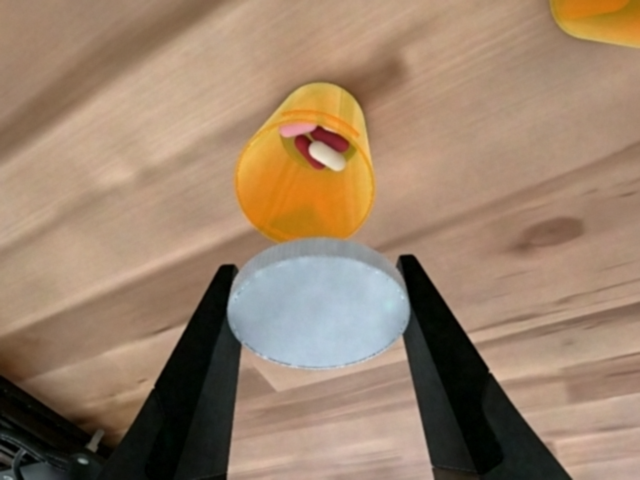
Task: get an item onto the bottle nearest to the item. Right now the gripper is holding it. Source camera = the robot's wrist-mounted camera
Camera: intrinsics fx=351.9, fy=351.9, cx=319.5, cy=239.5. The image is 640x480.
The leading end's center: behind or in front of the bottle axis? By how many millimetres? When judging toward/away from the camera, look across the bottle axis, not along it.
behind, 19.3 mm

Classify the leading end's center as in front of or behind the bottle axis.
behind

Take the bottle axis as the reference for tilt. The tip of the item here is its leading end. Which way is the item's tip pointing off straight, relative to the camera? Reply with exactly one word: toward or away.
toward

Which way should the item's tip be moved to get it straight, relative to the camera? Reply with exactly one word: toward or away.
away

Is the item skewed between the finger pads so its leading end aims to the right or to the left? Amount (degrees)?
0 degrees

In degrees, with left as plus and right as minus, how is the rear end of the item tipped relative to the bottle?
-7°
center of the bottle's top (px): x=303, y=191
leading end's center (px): x=318, y=302
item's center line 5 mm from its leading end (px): x=319, y=318
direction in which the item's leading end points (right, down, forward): [-0.02, -0.65, 0.76]
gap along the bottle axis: 24.4 mm
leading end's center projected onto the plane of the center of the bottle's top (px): x=325, y=250
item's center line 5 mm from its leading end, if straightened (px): x=317, y=316
